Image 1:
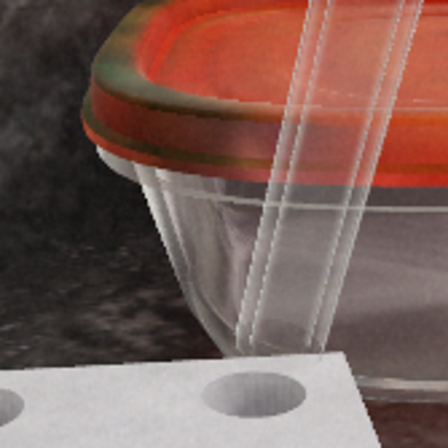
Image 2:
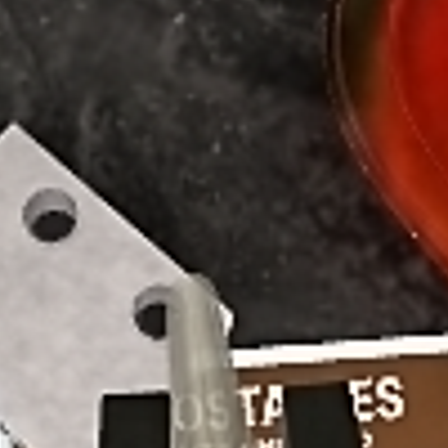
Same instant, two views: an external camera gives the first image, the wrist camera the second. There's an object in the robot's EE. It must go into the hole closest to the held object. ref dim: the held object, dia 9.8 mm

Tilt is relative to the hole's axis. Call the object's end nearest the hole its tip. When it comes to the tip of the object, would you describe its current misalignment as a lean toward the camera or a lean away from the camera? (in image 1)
Away

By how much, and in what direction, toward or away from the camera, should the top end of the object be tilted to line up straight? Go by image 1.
12° away from the camera

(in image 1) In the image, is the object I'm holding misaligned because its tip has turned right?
No

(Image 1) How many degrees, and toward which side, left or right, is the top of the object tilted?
12 degrees, right

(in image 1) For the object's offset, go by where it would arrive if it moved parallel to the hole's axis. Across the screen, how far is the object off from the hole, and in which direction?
2.8 mm to the right

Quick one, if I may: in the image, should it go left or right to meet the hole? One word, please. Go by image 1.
left

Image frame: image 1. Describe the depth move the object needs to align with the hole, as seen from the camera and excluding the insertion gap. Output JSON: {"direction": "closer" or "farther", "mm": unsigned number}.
{"direction": "closer", "mm": 6.1}

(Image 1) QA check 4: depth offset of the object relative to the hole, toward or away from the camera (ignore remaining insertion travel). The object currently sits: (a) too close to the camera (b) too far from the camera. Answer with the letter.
b
